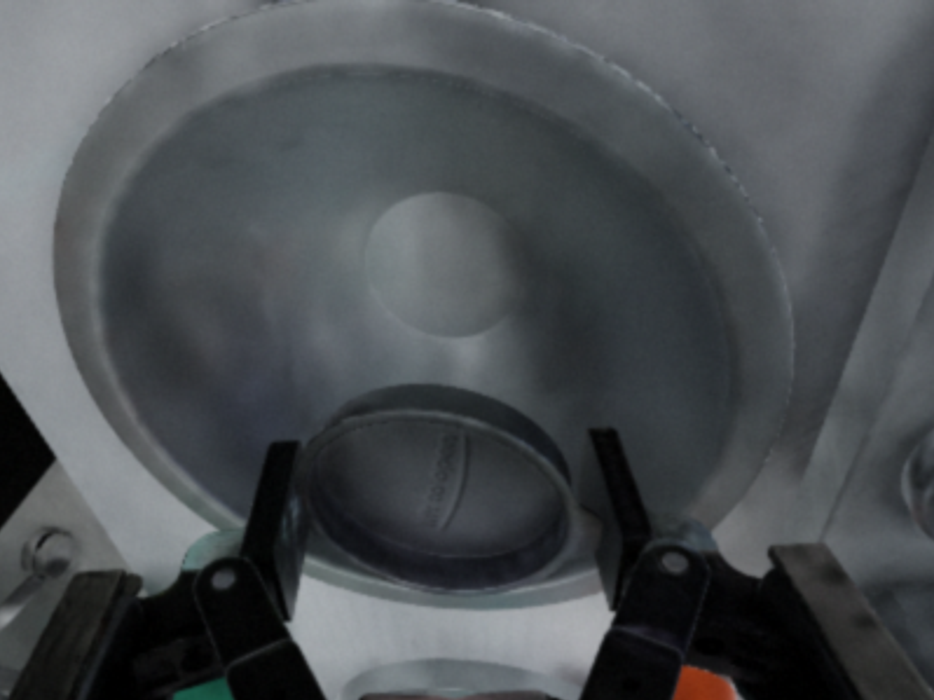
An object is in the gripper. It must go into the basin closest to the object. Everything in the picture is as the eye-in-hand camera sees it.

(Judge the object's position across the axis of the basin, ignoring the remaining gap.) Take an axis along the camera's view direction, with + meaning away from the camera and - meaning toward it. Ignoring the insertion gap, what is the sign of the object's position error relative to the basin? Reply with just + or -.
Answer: +
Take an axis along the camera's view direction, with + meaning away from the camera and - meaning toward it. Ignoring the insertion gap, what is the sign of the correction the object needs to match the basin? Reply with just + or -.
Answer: -
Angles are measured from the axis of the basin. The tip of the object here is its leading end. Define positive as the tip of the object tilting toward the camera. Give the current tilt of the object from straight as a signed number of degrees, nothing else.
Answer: 2
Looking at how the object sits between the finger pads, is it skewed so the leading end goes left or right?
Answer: Right
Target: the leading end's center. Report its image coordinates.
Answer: [440, 481]
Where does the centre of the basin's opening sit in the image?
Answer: [397, 412]
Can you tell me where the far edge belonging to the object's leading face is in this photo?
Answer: [416, 550]
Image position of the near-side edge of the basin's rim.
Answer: [474, 86]
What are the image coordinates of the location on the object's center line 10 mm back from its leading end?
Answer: [432, 514]
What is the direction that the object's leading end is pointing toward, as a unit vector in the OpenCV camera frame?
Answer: [0.19, -0.72, 0.67]
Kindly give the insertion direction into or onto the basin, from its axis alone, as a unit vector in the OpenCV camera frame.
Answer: [0.20, -0.69, 0.70]
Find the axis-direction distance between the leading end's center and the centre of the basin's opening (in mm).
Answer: 9.0 mm
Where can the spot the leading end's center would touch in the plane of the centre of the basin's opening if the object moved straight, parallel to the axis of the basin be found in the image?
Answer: [446, 454]
